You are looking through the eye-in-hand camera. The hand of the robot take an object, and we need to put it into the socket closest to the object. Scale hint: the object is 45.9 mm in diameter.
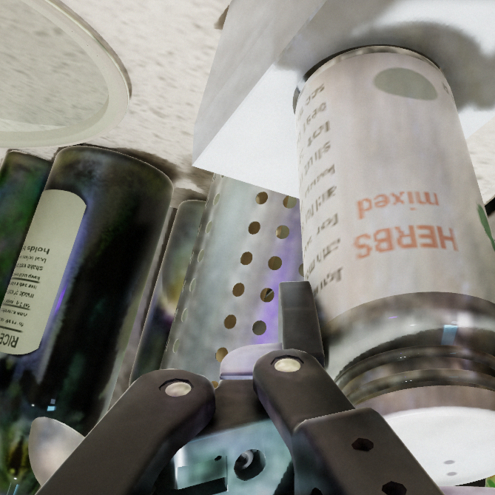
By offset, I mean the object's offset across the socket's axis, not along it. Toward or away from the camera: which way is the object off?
Toward the camera

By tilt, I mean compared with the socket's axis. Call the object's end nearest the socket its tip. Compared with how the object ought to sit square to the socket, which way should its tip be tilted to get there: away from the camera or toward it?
Toward it

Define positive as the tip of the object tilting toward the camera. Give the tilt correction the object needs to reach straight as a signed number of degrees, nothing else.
7

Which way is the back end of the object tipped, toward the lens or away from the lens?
Toward the lens
